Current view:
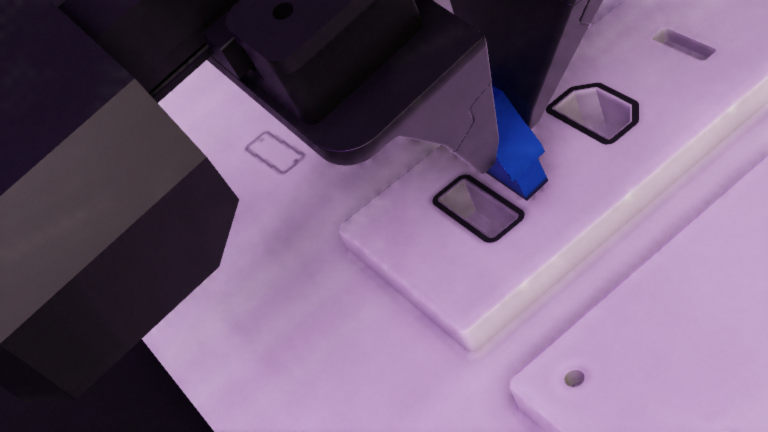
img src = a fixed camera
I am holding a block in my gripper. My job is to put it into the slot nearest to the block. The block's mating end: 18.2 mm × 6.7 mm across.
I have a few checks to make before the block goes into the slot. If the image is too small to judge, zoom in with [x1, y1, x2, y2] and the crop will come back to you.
[320, 40, 560, 280]
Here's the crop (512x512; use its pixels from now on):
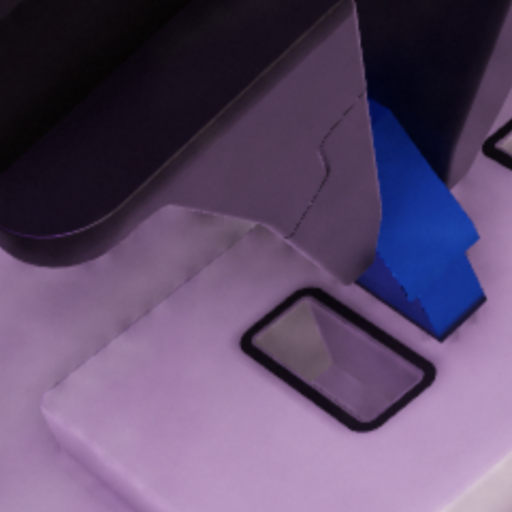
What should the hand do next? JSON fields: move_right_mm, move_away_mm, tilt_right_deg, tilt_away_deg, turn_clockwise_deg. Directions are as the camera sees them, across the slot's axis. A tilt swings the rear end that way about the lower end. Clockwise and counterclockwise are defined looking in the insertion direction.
{"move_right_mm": -9.8, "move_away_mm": -3.4, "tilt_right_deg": 4, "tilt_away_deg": 4, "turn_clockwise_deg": 0}
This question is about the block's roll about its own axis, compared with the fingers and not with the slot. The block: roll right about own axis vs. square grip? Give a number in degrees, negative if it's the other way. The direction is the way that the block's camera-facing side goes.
-1
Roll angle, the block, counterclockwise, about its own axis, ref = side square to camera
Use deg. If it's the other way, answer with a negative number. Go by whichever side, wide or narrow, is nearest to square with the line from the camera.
22
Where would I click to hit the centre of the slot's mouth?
(335, 357)
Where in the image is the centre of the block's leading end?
(407, 282)
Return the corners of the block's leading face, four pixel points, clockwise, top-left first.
(330, 266), (375, 225), (488, 299), (441, 343)
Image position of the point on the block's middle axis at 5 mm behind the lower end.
(392, 253)
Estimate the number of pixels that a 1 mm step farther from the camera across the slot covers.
6.6
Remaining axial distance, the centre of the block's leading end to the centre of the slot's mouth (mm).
2.9 mm
